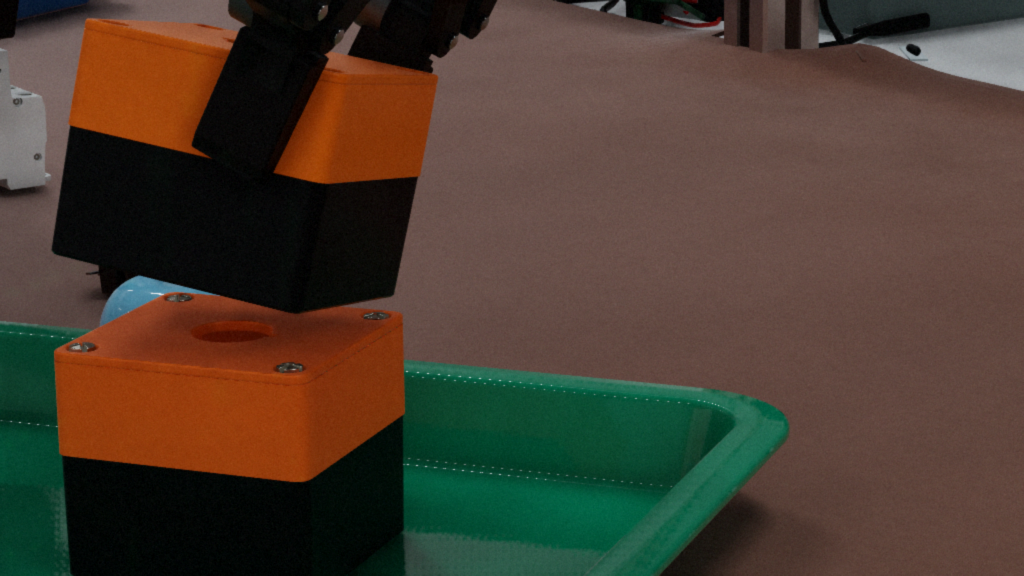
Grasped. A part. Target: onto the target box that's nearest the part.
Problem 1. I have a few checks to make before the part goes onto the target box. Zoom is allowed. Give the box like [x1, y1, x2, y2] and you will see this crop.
[0, 0, 560, 560]
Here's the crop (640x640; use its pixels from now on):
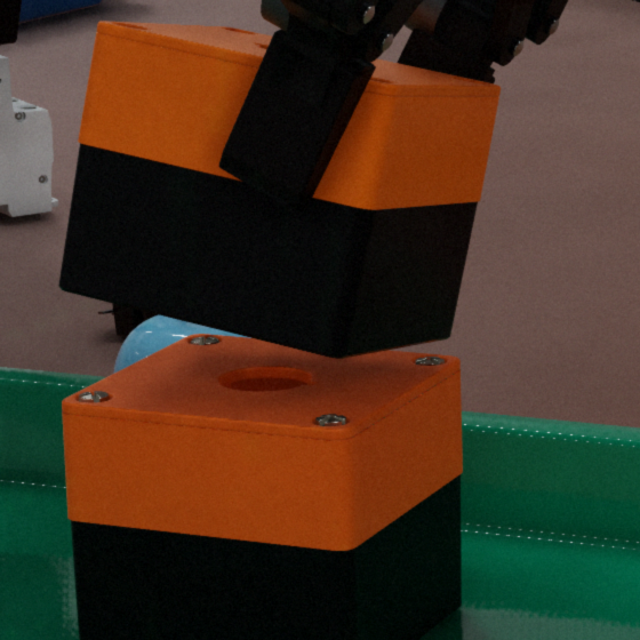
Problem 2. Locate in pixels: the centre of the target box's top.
[265, 378]
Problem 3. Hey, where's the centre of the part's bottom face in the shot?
[258, 314]
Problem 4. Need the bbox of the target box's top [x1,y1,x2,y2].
[53, 331, 466, 431]
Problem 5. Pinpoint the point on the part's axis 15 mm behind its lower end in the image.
[269, 255]
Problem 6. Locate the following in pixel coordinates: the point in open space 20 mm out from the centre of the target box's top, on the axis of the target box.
[262, 299]
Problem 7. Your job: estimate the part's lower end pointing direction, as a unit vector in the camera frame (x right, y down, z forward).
[-0.19, 0.97, 0.14]
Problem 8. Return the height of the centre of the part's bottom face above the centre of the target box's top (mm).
17
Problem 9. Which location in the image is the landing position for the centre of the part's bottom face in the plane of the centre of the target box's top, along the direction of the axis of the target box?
[261, 381]
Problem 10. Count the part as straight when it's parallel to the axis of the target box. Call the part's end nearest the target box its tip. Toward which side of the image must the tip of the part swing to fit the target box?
Right
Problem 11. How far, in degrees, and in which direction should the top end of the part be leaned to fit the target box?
12° to the left
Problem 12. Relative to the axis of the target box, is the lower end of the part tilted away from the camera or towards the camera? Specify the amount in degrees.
5° towards
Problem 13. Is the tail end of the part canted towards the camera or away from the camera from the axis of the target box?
Away
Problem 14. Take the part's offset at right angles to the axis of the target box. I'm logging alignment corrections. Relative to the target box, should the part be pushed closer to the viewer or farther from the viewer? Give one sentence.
It should be pushed farther from the viewer.
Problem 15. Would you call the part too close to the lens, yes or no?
Yes
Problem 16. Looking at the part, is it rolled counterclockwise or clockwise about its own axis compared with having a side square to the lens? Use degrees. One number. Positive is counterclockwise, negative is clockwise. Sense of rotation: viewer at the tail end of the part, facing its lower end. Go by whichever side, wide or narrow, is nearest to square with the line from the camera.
-24
